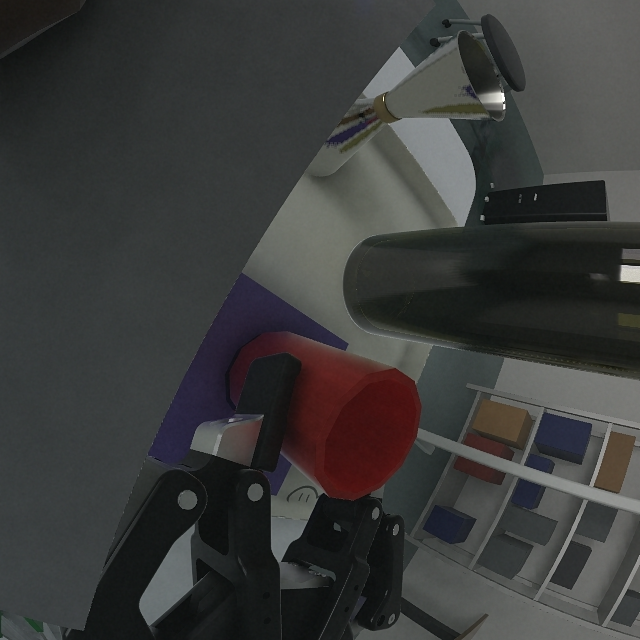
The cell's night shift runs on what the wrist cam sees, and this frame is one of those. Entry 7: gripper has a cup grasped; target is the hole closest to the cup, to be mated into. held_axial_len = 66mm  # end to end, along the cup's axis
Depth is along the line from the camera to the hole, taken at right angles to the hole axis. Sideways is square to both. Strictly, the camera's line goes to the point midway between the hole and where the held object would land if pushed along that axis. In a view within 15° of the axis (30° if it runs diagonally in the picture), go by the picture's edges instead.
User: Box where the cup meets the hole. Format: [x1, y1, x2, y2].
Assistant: [150, 200, 440, 490]
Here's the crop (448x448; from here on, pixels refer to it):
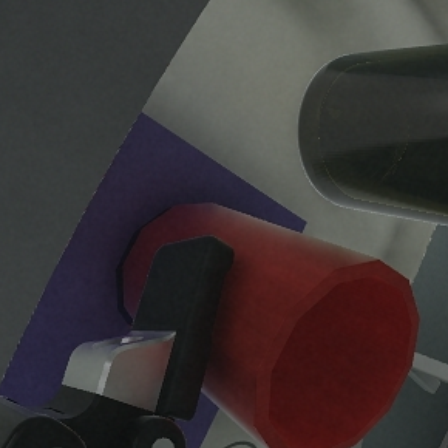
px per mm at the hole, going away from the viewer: 2.8
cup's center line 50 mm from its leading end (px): [297, 340]
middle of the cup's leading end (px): [192, 276]
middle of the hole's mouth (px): [185, 279]
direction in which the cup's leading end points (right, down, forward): [-0.57, -0.14, 0.81]
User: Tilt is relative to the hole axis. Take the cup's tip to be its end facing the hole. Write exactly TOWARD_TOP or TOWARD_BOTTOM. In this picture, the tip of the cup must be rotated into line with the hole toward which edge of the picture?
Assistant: TOWARD_BOTTOM
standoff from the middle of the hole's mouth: 3.7 mm
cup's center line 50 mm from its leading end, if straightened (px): [305, 331]
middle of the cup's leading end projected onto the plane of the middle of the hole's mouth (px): [186, 273]
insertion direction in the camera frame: [-0.61, -0.11, 0.79]
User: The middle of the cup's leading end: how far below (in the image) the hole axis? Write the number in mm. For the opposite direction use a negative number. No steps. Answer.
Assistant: -1.8
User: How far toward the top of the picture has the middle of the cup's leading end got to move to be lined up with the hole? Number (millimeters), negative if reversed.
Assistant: -1.8
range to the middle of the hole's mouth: 15.7 cm
